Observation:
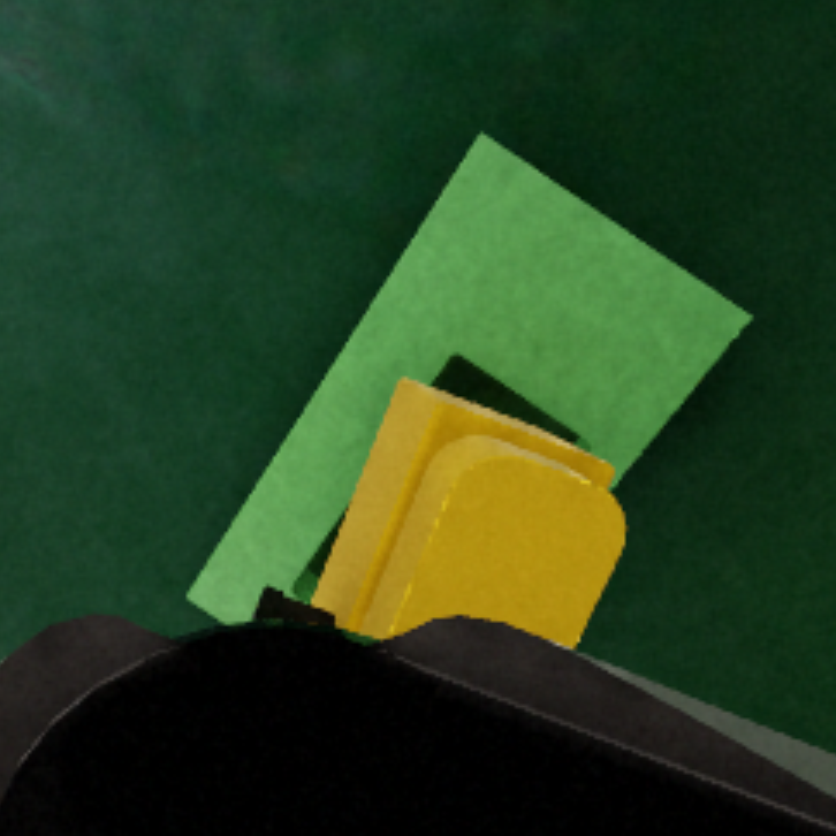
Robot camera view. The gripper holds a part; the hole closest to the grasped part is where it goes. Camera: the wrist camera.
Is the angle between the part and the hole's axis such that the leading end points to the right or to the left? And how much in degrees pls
13 degrees left
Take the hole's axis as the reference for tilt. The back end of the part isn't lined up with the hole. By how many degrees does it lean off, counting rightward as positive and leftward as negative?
+13°
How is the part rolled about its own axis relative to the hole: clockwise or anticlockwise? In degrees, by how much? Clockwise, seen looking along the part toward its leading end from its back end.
12 degrees anticlockwise
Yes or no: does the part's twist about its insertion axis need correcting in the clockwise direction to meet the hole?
Yes
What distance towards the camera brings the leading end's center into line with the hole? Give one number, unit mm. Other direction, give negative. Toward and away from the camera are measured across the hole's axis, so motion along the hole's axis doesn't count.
1.2
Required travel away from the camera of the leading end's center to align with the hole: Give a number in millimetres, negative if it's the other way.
-1.2
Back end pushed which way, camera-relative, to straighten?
Away from the camera.
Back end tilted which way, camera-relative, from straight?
Toward the camera.
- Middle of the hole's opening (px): (432, 522)
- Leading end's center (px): (412, 543)
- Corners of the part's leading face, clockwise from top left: (400, 375), (540, 428), (423, 693), (291, 651)
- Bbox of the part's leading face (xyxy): [291, 375, 540, 693]
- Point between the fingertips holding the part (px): (398, 674)
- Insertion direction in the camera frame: [0.18, -0.27, 0.95]
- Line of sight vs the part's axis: 20 degrees
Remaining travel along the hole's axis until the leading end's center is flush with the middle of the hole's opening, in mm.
Can't tell exactly at this size: roughly 9 to 28 mm. A closer look would help.
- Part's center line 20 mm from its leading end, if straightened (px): (404, 576)
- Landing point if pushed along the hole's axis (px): (416, 524)
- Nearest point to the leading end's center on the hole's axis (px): (429, 541)
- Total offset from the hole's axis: 3.5 mm
